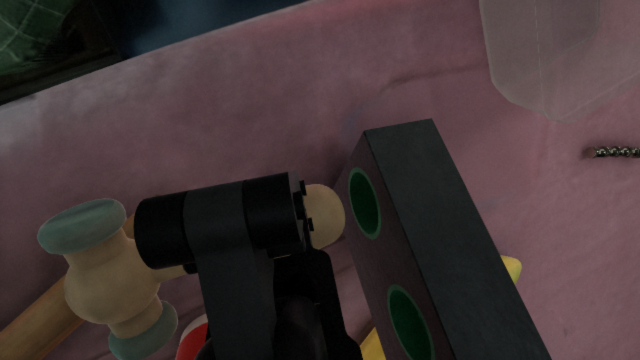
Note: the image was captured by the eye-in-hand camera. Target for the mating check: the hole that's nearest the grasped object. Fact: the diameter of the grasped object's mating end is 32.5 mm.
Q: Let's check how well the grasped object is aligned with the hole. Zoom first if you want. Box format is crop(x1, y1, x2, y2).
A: crop(50, 0, 410, 360)
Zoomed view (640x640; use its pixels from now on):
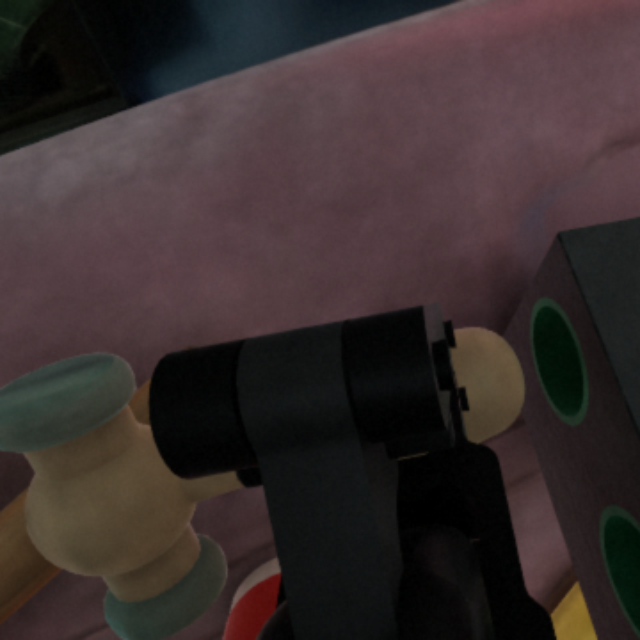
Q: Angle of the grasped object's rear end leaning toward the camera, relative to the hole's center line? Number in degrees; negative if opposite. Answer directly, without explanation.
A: -3
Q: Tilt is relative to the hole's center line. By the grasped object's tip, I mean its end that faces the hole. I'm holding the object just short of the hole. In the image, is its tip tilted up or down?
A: Up
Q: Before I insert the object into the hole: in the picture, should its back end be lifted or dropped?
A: Lifted
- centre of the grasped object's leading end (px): (517, 368)
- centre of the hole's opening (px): (556, 361)
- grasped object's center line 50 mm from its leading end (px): (350, 422)
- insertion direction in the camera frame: [0.94, -0.20, 0.27]
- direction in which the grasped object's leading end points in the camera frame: [0.94, -0.28, 0.21]
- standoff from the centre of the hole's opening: 12.5 mm
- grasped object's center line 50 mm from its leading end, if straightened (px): (346, 410)
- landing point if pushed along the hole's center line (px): (555, 359)
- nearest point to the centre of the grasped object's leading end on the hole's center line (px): (517, 370)
